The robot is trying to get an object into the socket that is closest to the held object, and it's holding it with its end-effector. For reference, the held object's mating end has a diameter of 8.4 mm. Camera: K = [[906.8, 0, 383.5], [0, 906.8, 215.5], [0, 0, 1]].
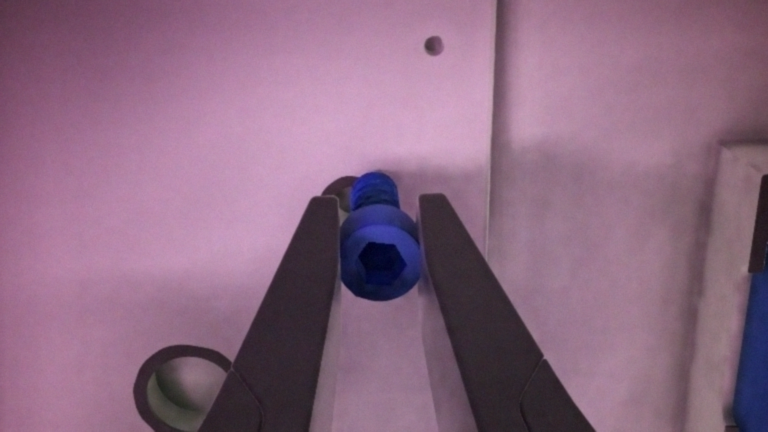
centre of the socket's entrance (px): (354, 209)
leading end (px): (374, 192)
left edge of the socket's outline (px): (329, 210)
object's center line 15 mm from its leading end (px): (375, 227)
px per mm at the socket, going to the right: 5.6
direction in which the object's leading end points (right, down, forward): [-0.02, -0.40, 0.92]
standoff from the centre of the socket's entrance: 1 mm
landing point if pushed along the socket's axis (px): (373, 190)

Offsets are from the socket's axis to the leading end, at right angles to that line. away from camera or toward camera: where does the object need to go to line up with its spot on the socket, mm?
away from camera, 4 mm

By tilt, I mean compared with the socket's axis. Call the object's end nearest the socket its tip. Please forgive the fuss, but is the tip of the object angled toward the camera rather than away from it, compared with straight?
Yes

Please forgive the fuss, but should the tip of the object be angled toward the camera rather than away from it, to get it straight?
No
